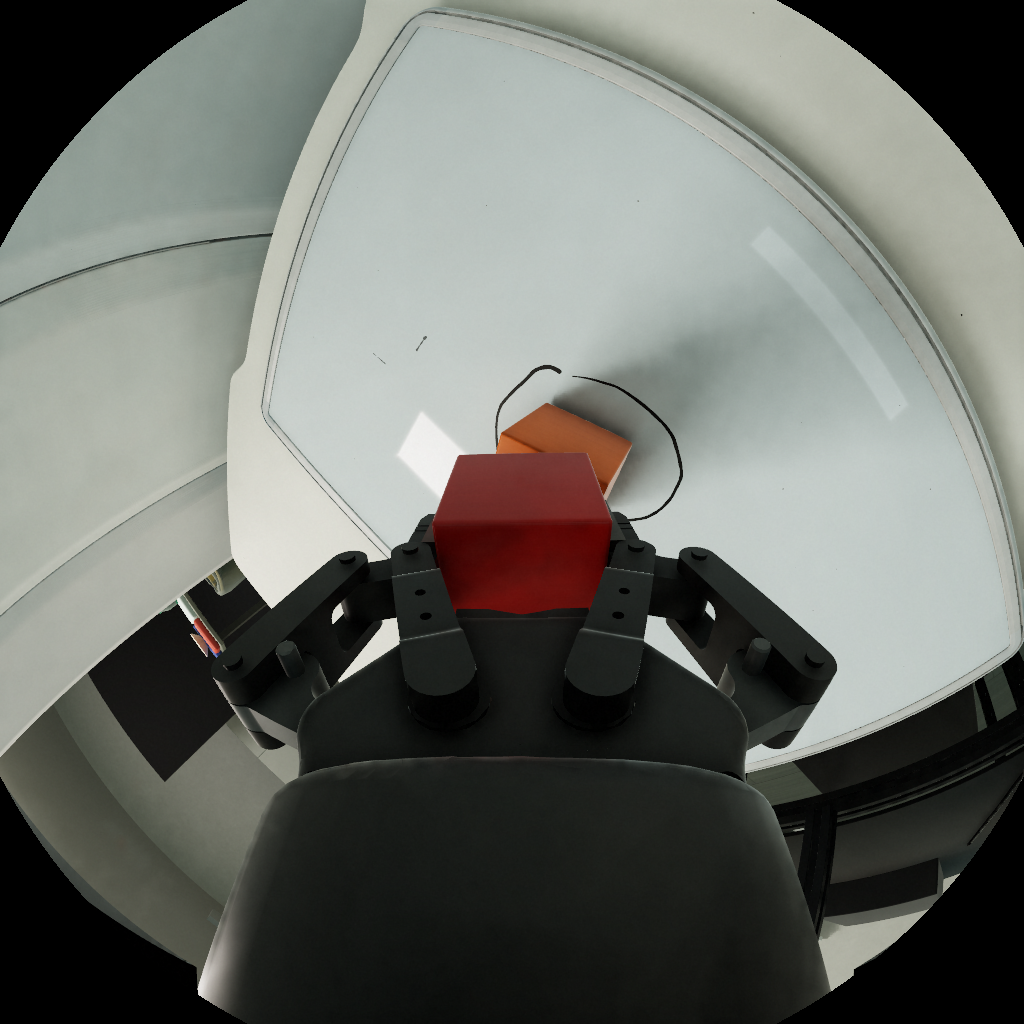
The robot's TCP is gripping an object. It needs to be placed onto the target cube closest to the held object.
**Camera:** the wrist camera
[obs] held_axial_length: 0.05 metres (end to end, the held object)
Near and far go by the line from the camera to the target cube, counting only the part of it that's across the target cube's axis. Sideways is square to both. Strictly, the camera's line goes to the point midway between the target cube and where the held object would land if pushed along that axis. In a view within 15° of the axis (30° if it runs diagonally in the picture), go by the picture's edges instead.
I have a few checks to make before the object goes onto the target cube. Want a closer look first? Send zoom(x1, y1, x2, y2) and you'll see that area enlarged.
zoom(400, 320, 740, 660)
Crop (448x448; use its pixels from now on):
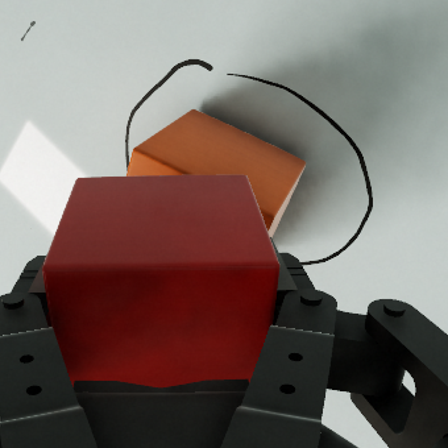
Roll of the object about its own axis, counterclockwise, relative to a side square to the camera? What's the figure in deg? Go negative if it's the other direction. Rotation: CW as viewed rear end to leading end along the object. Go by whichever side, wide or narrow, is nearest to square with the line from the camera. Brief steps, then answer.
Across its leading end, its midline runs from [83, 250] to [243, 247]
Square to the camera, that would run from [82, 248] to [243, 249]
So it's rolled about 1° counterclockwise
So: 1
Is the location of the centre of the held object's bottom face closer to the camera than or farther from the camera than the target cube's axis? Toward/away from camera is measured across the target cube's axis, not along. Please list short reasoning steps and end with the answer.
Leading end at [163, 248], target cube at [179, 242]
Gap along the axis ≈ 12.8 mm
Pushed straight on, it lands at [179, 230]
Its miss has a component of 9.1 px closer to the camera
Scale that way ≈ 2.4 px/mm
Offset = 9.1 / 2.4 = 3.8 mm
So: closer
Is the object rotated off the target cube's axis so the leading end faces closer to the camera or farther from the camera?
farther
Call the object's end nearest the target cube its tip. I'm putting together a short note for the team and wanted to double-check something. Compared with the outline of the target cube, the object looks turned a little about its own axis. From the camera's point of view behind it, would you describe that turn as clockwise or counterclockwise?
Counterclockwise
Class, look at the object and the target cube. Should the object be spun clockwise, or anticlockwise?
clockwise
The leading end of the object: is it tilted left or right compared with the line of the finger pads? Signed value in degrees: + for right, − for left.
0
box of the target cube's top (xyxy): [102, 147, 274, 327]
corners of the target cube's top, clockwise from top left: [132, 147], [274, 217], [220, 327], [102, 262]
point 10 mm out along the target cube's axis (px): [166, 256]
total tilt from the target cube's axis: 26 deg
